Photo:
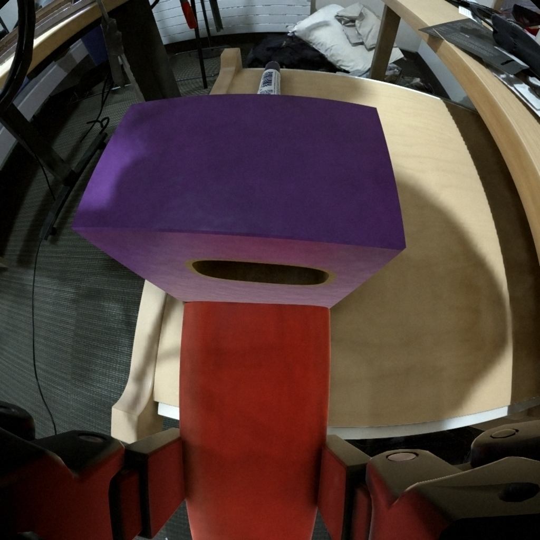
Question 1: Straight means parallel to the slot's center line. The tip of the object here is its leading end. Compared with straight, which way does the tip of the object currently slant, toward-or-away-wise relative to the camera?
Away from the camera
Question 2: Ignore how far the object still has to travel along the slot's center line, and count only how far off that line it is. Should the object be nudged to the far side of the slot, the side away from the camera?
Yes
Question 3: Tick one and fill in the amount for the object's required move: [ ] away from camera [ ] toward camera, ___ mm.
Away from camera, 4.3 mm
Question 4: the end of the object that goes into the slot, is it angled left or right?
left
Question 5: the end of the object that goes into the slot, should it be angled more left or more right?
right
